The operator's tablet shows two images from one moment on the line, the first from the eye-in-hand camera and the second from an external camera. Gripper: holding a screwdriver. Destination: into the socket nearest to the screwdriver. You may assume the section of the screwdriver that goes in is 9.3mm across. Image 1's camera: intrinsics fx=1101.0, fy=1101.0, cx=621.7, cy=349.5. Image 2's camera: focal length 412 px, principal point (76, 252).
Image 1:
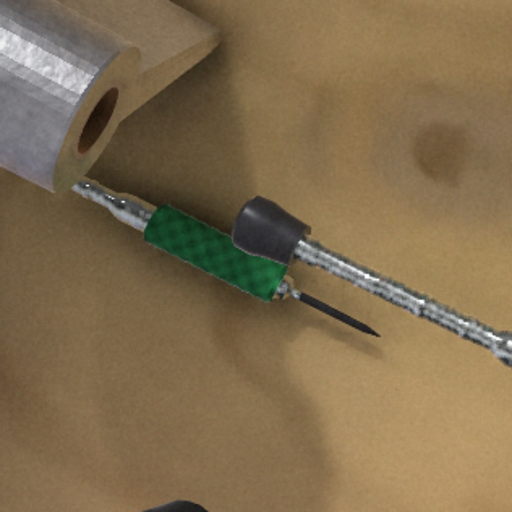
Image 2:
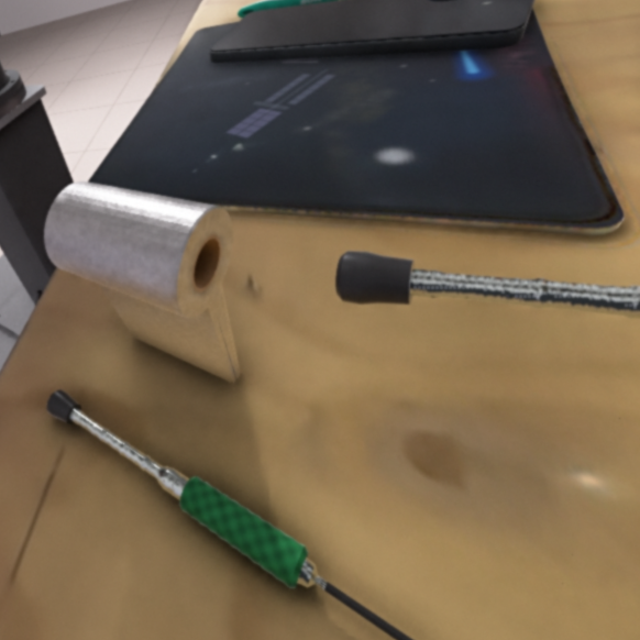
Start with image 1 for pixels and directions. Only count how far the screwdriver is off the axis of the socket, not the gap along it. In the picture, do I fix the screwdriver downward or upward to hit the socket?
Fix it upward in the picture.

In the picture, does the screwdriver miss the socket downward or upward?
It misses downward in the picture.

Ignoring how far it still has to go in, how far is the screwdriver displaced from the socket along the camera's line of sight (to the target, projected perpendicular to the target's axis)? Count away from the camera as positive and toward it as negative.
-7 mm

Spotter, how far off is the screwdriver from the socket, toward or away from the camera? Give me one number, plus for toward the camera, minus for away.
+7 mm

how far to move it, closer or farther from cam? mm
farther, 7 mm

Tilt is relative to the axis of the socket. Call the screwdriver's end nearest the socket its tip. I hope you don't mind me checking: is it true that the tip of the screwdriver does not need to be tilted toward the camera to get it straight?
No

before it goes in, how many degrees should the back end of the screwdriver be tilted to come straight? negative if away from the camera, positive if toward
-11°

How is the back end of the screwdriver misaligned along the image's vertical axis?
Tilted up

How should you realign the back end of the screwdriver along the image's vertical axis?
Tilt it down
